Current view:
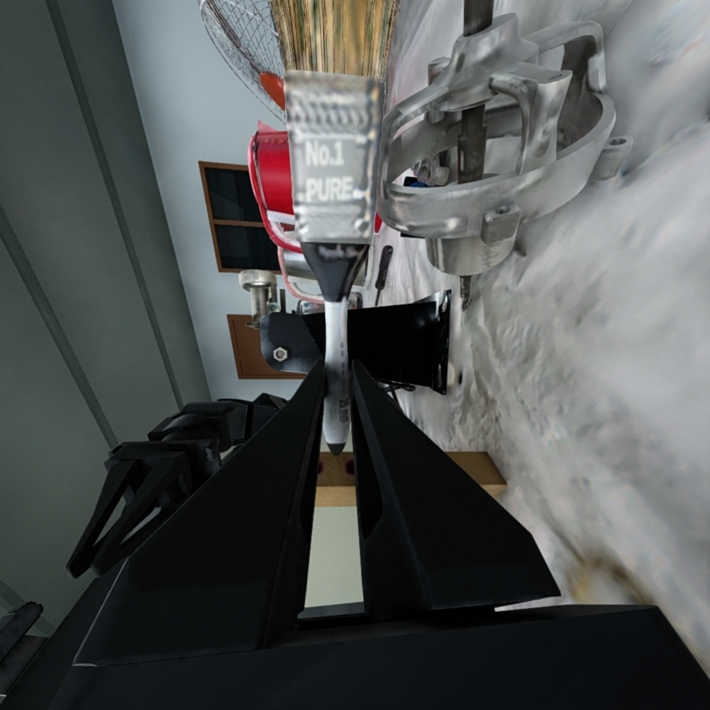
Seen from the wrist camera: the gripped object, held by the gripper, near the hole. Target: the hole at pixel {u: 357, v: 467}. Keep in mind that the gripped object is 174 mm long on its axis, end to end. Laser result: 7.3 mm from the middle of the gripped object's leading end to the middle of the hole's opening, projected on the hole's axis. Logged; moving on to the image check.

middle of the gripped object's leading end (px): [336, 453]
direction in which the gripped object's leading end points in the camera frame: [-0.02, 0.86, 0.51]
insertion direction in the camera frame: [-0.06, 0.86, 0.51]
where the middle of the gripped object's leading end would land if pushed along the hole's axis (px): [336, 461]
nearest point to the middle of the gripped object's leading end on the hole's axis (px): [358, 459]
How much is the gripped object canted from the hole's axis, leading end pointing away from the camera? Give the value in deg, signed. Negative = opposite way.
0
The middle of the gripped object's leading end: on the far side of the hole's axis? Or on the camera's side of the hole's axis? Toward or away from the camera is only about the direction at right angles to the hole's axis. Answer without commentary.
far side
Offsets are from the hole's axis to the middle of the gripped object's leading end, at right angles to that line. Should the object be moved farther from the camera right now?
No
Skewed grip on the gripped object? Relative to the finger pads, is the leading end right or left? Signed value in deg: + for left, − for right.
-3
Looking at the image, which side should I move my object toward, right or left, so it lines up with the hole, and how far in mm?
Right, 12.7 mm
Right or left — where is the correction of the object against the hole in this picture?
Right
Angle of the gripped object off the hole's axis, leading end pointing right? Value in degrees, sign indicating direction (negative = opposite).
2
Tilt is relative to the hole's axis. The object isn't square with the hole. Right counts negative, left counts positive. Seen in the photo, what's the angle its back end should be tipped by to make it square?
-2°
